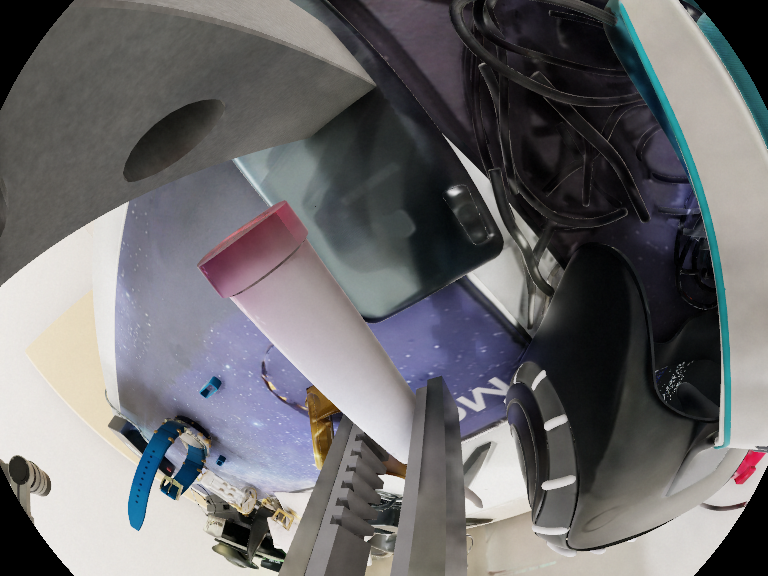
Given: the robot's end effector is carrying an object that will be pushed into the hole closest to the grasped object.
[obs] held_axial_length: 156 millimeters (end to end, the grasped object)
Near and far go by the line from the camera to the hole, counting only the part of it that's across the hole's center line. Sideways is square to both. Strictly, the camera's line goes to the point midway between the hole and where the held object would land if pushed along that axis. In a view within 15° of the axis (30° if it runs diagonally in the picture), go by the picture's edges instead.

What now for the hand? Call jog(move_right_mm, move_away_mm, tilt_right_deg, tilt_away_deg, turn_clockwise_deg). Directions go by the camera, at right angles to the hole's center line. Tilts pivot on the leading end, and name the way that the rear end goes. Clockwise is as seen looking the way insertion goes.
jog(0.3, -2.7, 4, -7, 0)
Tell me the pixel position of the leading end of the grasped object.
[239, 228]
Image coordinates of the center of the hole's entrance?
[174, 139]
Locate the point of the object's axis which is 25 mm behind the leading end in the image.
[327, 344]
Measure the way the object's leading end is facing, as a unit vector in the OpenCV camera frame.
[-0.46, -0.76, -0.46]
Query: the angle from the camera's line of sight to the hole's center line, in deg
63
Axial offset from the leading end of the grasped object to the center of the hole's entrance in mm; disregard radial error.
17 mm
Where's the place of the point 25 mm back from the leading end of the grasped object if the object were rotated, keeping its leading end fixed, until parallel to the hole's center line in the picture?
[340, 343]
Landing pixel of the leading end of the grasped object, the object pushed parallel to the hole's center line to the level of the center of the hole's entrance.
[177, 146]
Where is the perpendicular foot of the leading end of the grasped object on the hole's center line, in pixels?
[239, 226]
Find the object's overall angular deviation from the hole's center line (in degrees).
8
